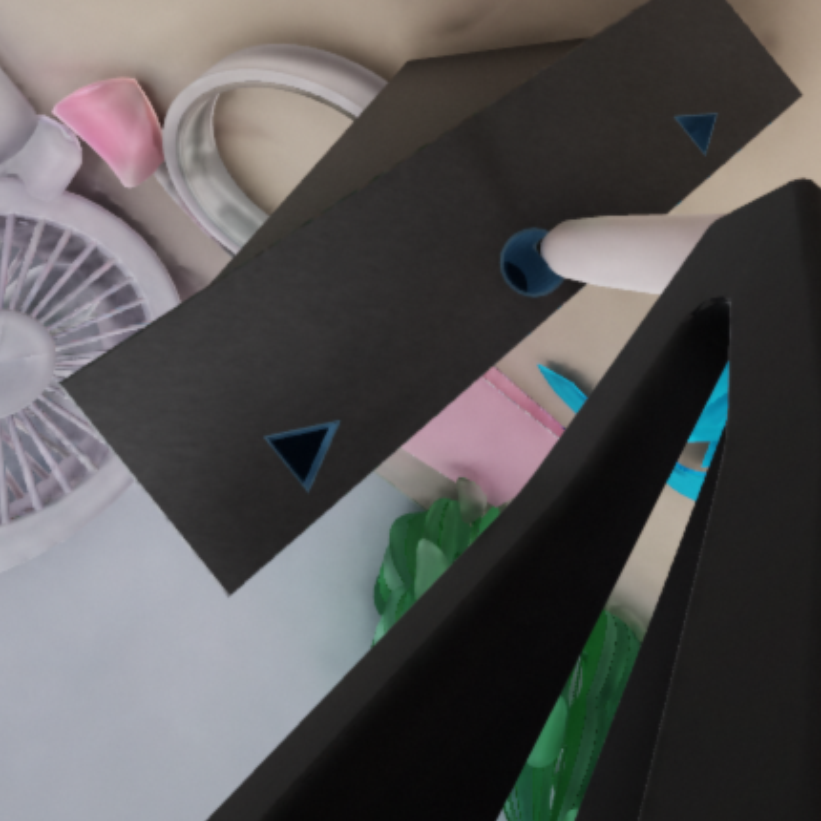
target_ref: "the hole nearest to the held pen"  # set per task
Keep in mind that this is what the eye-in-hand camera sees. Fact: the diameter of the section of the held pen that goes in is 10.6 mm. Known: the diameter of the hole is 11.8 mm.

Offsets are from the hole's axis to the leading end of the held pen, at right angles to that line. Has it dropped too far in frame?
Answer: No

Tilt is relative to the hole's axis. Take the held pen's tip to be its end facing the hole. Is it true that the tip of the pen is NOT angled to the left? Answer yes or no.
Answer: no

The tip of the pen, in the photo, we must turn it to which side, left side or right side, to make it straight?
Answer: right

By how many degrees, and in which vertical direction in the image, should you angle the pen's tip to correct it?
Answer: 13° down

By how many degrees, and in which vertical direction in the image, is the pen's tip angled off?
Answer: 13° up

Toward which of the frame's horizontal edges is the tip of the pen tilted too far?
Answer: Toward the top edge
